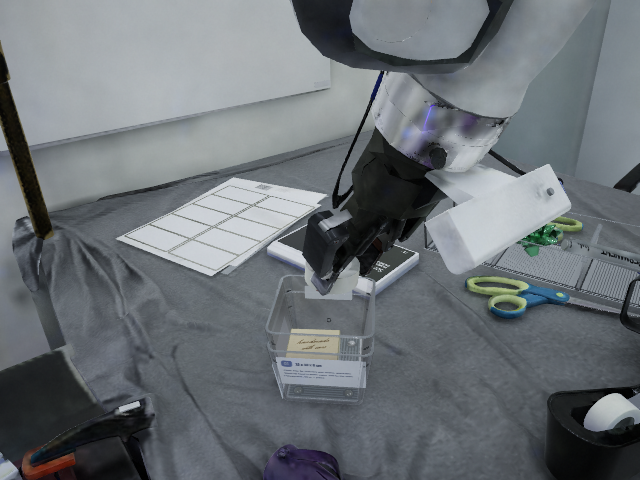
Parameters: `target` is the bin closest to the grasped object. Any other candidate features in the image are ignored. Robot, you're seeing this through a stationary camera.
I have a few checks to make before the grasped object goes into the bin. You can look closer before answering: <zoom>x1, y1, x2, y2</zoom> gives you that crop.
<zoom>240, 210, 420, 390</zoom>
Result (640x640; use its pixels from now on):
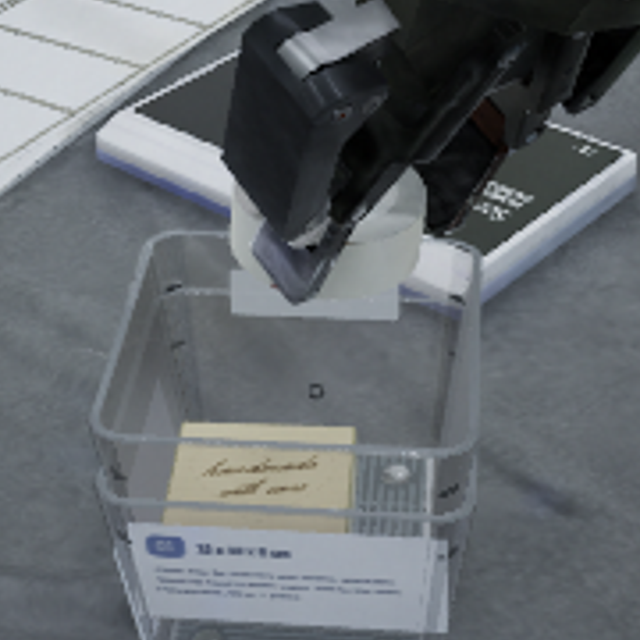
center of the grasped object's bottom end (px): (324, 243)
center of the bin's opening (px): (297, 331)
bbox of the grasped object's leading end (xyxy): [229, 190, 419, 301]
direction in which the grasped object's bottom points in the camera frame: [-0.06, 0.85, 0.52]
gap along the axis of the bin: 16.1 mm
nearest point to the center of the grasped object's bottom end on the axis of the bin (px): (296, 282)
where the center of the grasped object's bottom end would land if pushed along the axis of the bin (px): (325, 291)
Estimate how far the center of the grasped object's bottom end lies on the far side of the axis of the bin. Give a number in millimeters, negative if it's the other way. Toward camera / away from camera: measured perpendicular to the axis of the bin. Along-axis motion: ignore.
+19.2
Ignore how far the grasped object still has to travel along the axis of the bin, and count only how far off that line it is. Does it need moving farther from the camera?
No.
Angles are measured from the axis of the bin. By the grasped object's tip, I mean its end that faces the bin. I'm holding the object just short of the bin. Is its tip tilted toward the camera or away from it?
Away from the camera.
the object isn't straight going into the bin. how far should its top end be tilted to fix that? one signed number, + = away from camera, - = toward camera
+2.8°
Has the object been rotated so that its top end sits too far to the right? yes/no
yes
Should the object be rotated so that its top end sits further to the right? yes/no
no
